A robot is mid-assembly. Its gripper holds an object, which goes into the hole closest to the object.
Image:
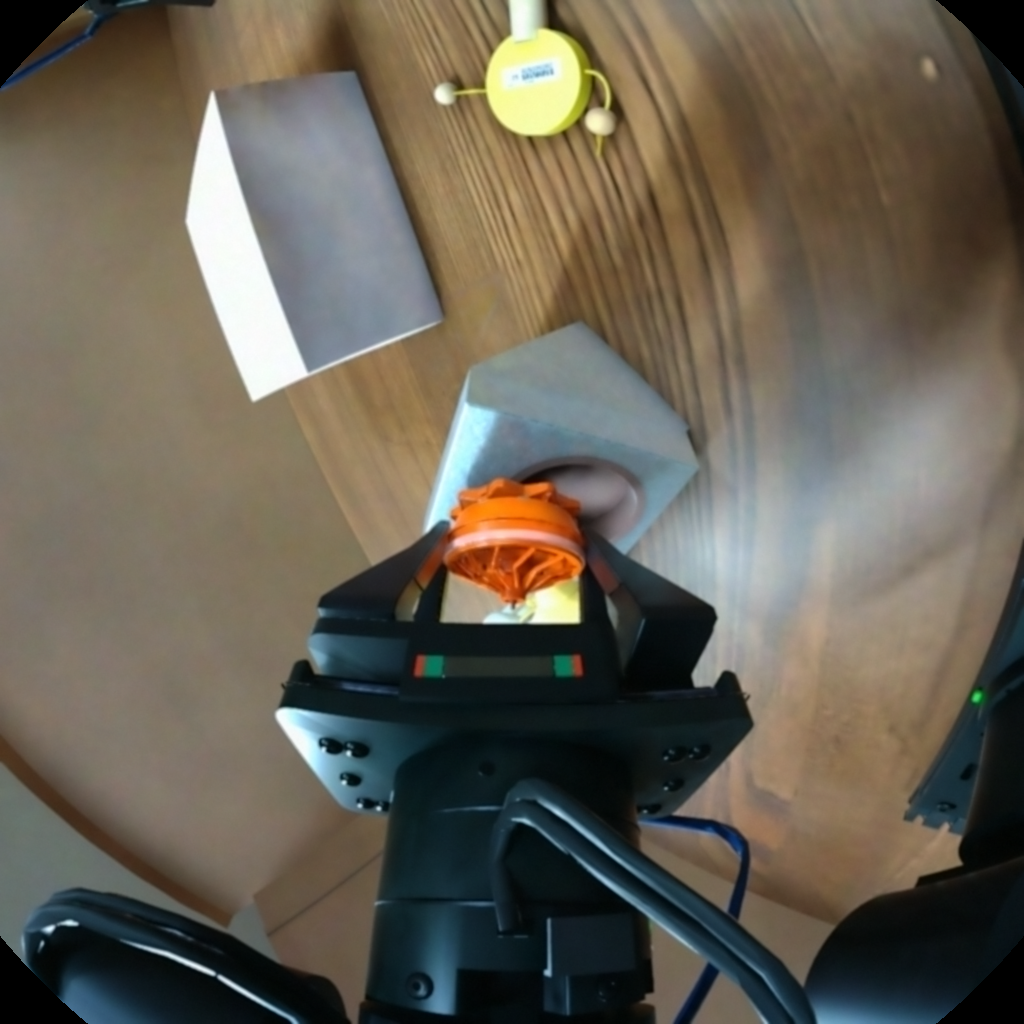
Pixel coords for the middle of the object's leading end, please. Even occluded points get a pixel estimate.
[515, 511]
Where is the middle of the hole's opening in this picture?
[570, 511]
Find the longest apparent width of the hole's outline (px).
133 px
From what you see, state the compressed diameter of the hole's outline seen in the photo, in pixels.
85 px
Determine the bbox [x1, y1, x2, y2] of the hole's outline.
[503, 463, 636, 550]
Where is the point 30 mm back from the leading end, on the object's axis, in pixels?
[513, 585]
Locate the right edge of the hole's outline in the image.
[636, 508]
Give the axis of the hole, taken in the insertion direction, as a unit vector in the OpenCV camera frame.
[0.00, -0.77, 0.64]
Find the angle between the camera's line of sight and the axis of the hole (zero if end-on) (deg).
51°
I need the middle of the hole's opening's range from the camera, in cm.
19.2 cm
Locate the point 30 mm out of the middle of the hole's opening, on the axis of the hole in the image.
[576, 572]
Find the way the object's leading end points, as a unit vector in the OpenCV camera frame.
[0.03, -0.90, 0.44]
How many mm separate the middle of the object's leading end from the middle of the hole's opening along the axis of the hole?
8.2 mm
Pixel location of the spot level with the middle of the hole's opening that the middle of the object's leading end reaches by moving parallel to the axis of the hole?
[515, 495]
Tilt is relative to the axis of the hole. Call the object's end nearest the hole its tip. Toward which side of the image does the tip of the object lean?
Right
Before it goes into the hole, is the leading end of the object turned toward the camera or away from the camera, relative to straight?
toward
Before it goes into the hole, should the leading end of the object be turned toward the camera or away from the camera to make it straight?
away
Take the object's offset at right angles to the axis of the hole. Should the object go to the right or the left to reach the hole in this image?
The right
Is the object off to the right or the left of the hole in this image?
The left
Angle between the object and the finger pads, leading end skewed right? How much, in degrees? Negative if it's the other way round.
0
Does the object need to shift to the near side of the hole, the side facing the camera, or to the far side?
far
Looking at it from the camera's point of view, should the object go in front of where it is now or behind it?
behind
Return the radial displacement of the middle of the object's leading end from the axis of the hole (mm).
25.2 mm
